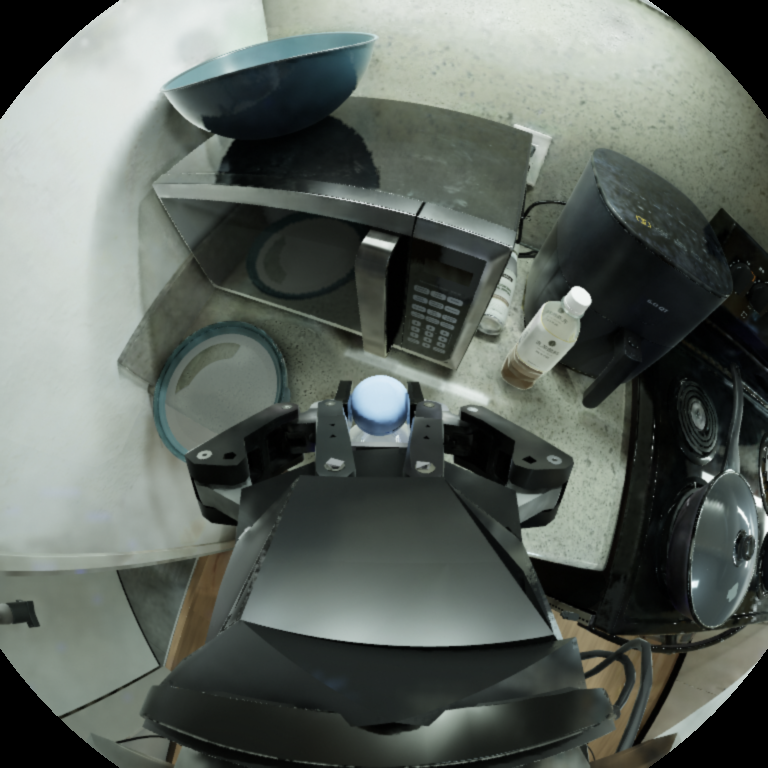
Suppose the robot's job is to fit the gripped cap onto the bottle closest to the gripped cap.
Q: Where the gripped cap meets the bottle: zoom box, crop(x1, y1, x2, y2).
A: crop(320, 340, 460, 480)
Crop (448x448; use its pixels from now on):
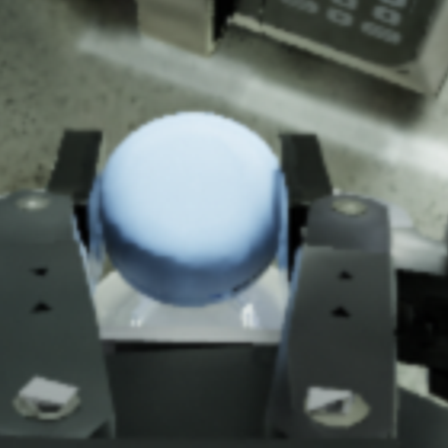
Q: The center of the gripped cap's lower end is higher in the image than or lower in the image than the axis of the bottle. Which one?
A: Higher
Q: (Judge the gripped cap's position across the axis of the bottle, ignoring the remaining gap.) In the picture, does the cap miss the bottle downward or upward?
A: It misses upward in the picture.
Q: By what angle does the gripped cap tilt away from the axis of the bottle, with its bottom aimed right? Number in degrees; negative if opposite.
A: -1
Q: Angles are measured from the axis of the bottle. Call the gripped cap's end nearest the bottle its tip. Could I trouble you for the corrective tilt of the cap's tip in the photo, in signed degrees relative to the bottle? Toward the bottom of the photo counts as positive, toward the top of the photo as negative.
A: -9°
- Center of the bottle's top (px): (193, 330)
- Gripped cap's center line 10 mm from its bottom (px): (192, 199)
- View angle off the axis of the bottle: 12°
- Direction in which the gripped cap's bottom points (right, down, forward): [-0.01, 0.51, 0.86]
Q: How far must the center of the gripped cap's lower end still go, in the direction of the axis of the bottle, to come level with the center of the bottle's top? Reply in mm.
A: Unclear when looking along the axis: about 17 to 39 mm. A side view would help.
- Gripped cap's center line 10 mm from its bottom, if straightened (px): (192, 207)
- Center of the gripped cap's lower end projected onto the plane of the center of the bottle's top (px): (193, 273)
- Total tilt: 9°
